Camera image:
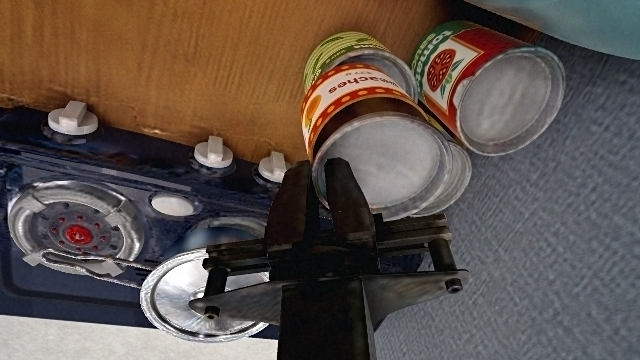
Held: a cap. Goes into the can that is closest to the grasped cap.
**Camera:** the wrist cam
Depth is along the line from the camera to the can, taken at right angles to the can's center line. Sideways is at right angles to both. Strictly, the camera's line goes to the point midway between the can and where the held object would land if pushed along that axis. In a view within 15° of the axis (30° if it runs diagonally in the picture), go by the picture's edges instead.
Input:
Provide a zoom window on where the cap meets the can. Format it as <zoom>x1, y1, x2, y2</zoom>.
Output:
<zoom>270, 50, 510, 290</zoom>
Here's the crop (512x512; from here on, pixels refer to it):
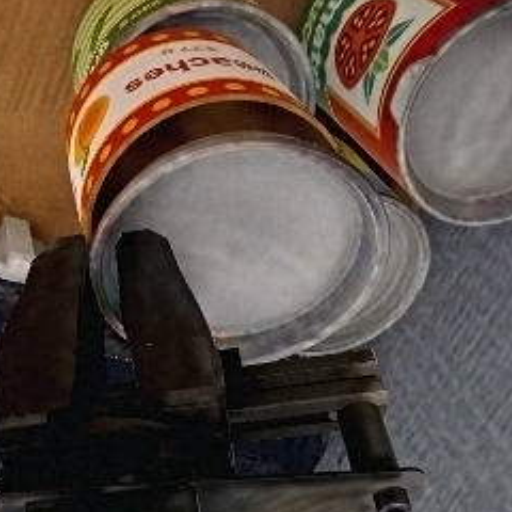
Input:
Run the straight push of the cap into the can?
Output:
No. Swing the cap's back end 9.2° right and 4.7° to the near side, pivoting on its leading end. Then push it straight in.
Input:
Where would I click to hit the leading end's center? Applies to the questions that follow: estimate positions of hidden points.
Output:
(232, 242)
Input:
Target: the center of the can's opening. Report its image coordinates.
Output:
(219, 223)
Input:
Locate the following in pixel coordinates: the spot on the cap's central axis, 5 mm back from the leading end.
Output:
(236, 256)
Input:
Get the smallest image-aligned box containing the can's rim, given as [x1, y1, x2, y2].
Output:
[90, 99, 346, 328]
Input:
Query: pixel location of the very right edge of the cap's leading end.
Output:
(360, 191)
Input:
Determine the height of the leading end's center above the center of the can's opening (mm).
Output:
9 mm
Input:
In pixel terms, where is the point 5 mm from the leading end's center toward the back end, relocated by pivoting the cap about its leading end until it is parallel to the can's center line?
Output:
(238, 254)
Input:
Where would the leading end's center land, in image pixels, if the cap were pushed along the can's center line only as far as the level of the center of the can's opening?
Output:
(222, 223)
